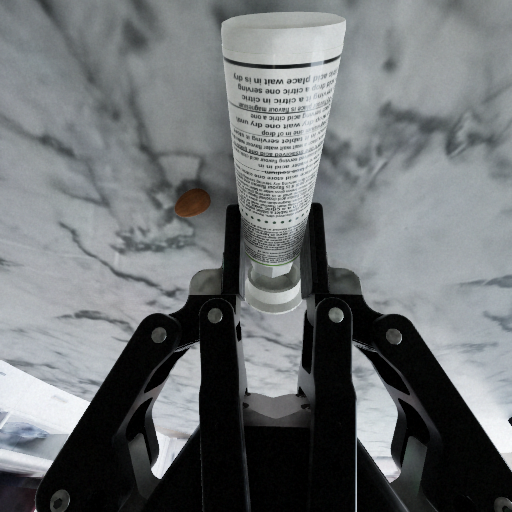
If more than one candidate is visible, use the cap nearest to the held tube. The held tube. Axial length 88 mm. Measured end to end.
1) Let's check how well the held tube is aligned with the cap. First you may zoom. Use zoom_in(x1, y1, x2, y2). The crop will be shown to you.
zoom_in(140, 50, 420, 330)
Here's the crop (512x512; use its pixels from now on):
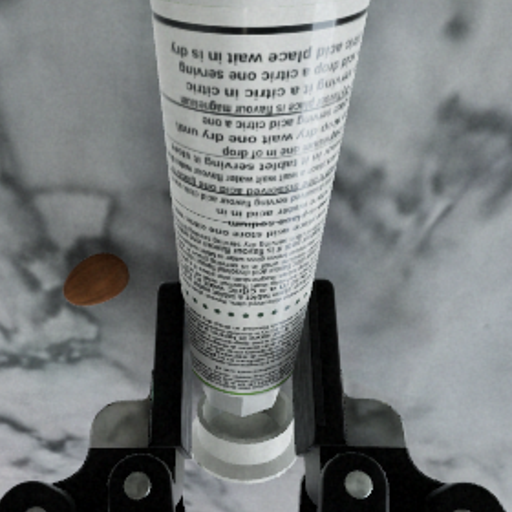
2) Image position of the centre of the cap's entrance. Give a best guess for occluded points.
(244, 408)
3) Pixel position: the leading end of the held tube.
(241, 382)
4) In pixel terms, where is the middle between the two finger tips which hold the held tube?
(243, 296)
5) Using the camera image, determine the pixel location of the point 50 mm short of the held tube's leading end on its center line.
(248, 224)
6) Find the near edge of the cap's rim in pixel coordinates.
(244, 439)
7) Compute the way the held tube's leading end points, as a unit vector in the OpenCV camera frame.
[0.03, 0.63, 0.78]
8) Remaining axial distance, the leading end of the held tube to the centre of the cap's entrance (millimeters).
7.7 mm
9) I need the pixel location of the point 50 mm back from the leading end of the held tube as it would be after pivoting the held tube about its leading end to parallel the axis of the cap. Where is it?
(245, 201)
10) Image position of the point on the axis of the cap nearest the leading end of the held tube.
(245, 388)
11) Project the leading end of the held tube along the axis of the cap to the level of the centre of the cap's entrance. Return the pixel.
(240, 402)
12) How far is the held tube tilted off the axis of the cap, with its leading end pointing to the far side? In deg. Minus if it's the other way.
+13.0
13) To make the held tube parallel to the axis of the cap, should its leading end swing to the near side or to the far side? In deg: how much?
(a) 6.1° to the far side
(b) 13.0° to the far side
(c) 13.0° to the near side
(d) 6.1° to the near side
c
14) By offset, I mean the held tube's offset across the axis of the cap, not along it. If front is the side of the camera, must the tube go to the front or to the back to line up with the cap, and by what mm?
To the front, 2.5 mm.
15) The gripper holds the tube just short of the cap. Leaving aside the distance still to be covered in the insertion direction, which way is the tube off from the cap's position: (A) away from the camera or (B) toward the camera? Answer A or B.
A
